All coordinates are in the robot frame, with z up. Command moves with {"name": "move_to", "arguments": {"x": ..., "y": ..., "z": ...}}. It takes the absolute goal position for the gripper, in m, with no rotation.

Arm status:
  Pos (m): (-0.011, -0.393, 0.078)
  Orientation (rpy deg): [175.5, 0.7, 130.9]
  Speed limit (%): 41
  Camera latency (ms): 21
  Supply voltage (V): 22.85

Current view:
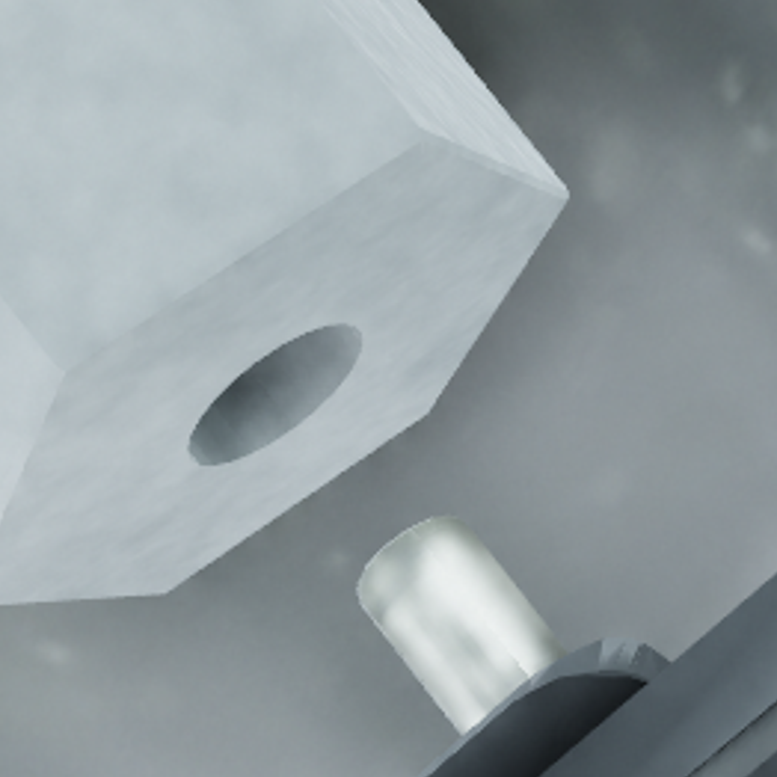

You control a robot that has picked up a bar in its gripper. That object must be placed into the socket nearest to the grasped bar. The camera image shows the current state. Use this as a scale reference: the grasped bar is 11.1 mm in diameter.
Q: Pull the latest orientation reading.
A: [175.5, 0.7, 130.9]
